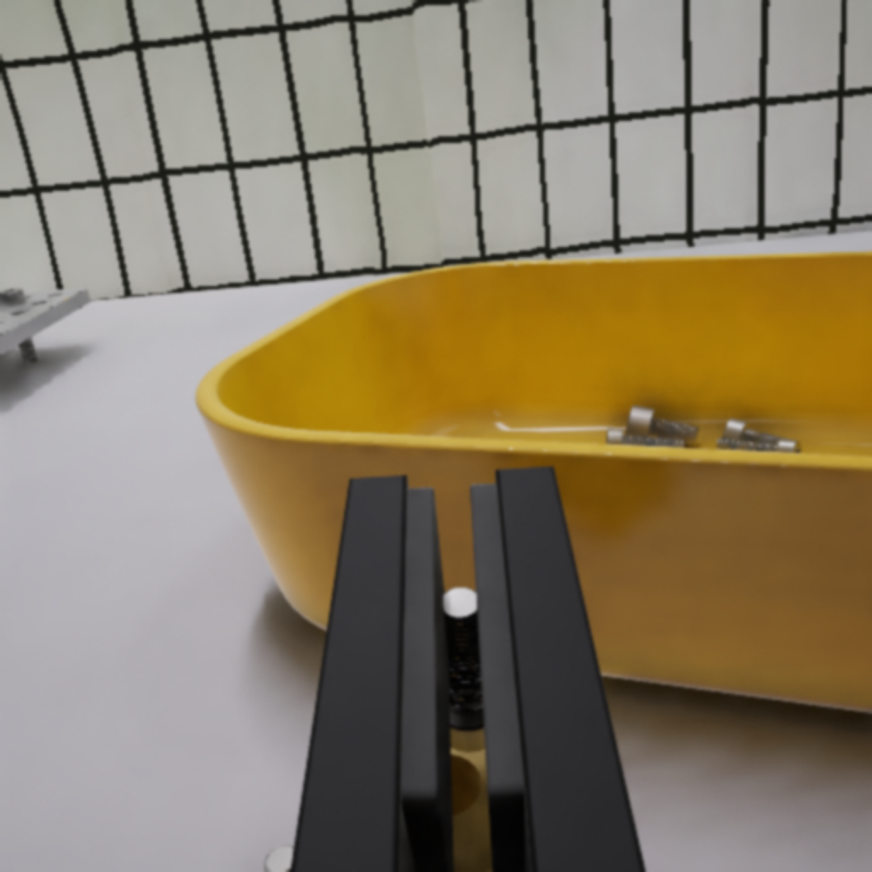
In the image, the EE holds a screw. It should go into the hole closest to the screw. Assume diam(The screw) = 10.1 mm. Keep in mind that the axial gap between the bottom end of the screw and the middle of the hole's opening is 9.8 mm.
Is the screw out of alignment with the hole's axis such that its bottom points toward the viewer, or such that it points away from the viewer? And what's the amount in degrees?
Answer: away, 15 deg

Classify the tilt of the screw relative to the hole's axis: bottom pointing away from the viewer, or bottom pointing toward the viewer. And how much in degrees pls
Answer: away, 15 deg

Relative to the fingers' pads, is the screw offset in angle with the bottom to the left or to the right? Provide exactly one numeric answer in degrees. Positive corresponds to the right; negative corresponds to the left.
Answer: 0

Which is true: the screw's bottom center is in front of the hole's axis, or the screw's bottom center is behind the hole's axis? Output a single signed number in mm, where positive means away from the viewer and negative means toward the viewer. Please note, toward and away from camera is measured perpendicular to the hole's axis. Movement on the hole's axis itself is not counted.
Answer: 1.4

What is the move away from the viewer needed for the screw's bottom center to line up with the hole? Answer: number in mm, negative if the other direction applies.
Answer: -1.4

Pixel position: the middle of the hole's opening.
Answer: (441, 784)

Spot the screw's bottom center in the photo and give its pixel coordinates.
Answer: (469, 722)

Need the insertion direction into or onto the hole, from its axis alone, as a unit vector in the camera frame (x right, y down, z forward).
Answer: [0.10, 0.91, 0.39]

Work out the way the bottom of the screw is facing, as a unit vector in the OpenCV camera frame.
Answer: [0.07, 0.79, 0.61]

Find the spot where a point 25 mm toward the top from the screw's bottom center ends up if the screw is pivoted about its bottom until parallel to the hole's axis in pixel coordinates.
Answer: (454, 574)

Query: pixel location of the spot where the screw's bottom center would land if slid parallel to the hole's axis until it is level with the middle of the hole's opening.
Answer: (475, 773)
